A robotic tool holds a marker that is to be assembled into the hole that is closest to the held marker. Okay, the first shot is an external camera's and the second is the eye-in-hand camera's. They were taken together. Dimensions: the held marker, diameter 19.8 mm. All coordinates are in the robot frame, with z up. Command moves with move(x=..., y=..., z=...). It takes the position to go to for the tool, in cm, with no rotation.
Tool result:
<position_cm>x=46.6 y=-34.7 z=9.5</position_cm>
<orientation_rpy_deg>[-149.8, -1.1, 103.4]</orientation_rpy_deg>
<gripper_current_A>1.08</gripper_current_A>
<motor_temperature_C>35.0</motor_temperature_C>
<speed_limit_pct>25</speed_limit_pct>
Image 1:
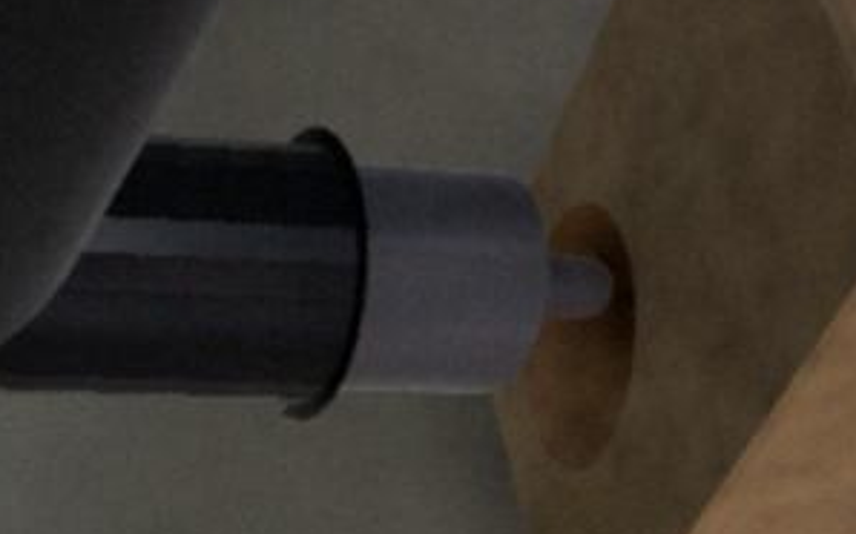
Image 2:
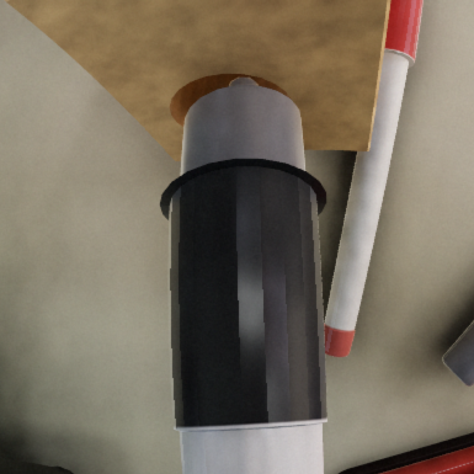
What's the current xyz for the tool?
x=46.6 y=-34.7 z=9.5
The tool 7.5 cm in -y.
move(x=46.6, y=-42.2, z=9.5)
